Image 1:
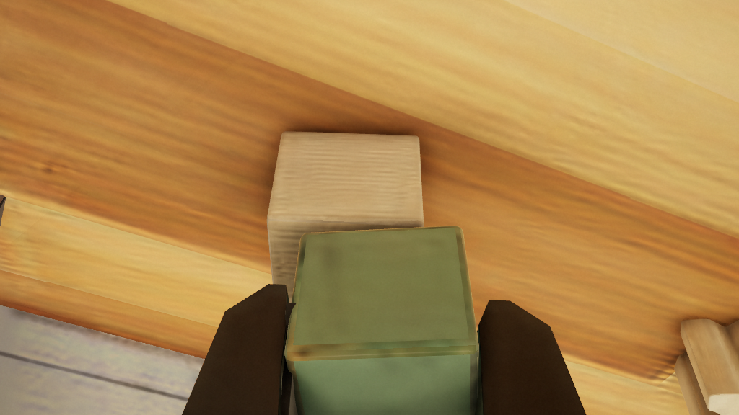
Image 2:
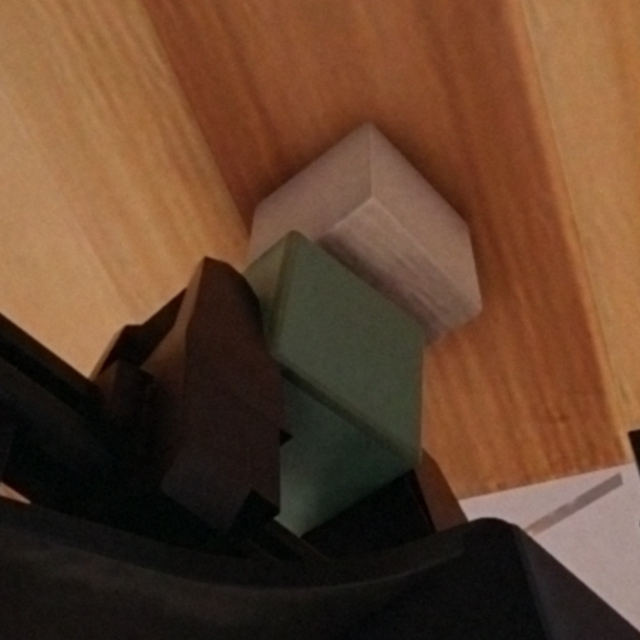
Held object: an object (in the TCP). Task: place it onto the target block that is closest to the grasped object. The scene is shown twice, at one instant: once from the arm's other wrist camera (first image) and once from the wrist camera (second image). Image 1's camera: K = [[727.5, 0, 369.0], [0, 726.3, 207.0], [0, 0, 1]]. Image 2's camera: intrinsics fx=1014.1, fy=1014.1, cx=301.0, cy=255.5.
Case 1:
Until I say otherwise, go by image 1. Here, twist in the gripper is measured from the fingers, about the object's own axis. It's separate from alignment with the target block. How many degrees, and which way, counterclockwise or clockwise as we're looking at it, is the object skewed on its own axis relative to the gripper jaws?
5.6 degrees counterclockwise
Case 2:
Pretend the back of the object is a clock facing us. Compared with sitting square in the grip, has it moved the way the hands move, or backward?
It has moved backward, 5.6°.
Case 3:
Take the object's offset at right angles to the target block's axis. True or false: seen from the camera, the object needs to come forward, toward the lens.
False
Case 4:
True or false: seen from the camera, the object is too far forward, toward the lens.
True
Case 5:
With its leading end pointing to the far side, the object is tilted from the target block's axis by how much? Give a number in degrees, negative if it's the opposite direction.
5.9
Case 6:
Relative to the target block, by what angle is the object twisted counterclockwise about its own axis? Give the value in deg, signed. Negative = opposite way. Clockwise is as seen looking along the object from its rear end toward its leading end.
6.4
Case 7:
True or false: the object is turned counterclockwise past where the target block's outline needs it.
True
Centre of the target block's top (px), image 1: [344, 274]
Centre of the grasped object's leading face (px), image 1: [386, 287]
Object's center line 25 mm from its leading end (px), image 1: [385, 393]
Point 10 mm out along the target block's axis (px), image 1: [342, 312]
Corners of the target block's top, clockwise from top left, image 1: [265, 219], [425, 225], [414, 321], [274, 317]
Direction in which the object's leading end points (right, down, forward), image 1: [0.02, -0.61, 0.80]
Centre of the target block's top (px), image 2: [362, 303]
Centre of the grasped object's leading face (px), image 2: [300, 325]
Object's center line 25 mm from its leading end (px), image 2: [281, 440]
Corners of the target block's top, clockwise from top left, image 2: [239, 293], [372, 197], [485, 313], [354, 396]
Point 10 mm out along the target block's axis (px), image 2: [363, 340]
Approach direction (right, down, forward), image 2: [0.04, -0.56, 0.83]
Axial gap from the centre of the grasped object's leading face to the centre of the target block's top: 0.87 cm
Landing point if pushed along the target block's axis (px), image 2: [302, 293]
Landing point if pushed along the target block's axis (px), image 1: [386, 253]
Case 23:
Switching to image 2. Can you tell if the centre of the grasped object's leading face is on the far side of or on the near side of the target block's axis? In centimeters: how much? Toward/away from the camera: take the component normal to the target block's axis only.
Near side, 0.17 cm
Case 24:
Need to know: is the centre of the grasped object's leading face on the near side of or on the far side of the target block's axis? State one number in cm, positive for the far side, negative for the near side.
-0.17
